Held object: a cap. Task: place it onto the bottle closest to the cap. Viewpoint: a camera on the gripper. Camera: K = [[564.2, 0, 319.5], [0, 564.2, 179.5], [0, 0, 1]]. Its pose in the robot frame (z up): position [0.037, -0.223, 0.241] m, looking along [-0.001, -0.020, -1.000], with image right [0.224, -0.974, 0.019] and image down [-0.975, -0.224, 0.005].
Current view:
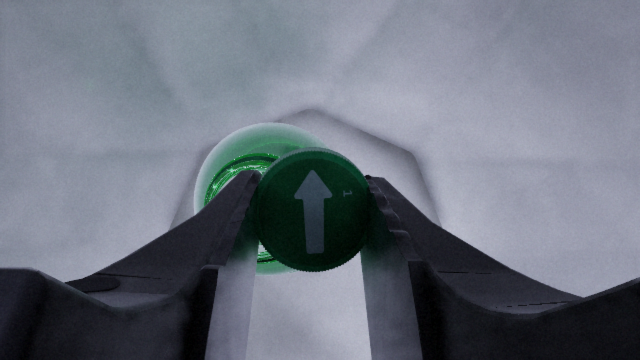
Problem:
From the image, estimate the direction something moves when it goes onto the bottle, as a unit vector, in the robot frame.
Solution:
[0.00, 0.00, -1.00]
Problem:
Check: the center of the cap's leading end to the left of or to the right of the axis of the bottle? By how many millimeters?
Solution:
15.4 mm right
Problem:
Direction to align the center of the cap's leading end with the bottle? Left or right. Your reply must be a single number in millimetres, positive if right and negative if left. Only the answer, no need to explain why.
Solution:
-15.4
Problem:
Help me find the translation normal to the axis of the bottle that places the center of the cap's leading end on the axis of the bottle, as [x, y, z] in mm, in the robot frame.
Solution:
[-5.5, 14.5, 0.0]
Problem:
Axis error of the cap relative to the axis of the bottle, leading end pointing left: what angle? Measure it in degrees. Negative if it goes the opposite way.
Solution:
1
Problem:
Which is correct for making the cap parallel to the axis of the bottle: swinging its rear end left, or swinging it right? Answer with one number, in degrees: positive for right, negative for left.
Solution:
-1
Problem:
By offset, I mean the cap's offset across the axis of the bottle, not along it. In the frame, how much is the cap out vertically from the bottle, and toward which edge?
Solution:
2.1 mm, toward the top edge
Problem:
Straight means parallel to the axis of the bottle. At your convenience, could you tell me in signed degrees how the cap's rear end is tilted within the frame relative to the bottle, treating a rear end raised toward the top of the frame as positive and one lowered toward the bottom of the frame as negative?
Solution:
-6°
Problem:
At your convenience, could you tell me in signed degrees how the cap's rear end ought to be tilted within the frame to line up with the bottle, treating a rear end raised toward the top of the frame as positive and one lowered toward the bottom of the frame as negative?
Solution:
+6°
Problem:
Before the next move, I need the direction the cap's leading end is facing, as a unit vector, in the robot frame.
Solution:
[0.10, 0.04, -0.99]
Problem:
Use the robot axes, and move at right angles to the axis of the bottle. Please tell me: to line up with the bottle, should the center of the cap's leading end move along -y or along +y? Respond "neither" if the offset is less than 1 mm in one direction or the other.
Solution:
+y
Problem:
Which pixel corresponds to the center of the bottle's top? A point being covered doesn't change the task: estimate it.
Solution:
x=254, y=211
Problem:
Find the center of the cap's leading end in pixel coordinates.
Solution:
x=312, y=204
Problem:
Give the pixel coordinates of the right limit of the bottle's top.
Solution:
x=301, y=211
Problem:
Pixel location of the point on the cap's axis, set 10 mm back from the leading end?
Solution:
x=313, y=211
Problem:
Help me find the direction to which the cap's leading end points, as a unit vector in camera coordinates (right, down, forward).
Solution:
[-0.03, -0.11, 0.99]
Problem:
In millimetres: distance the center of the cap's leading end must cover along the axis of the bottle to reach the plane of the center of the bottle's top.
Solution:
Hard to tell when looking along the axis: about 0 to 15 mm. A look from the side would help.
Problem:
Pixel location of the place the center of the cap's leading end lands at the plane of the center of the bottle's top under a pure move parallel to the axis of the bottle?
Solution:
x=312, y=203
